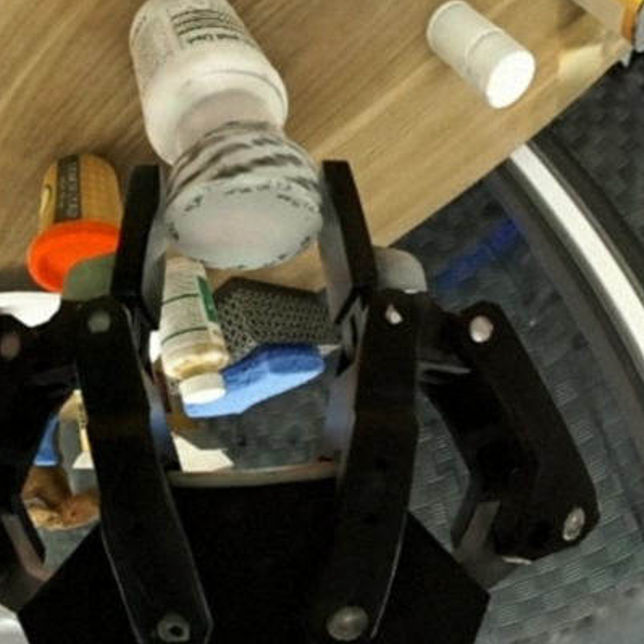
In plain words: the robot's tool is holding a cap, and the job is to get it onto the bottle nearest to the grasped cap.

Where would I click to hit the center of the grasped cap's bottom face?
(243, 180)
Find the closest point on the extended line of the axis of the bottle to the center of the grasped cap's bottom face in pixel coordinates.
(244, 181)
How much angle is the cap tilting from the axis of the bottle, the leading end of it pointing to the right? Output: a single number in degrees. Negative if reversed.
14
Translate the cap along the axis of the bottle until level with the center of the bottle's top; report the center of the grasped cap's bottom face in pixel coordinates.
(236, 162)
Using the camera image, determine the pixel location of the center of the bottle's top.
(237, 163)
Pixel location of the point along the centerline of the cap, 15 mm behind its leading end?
(244, 225)
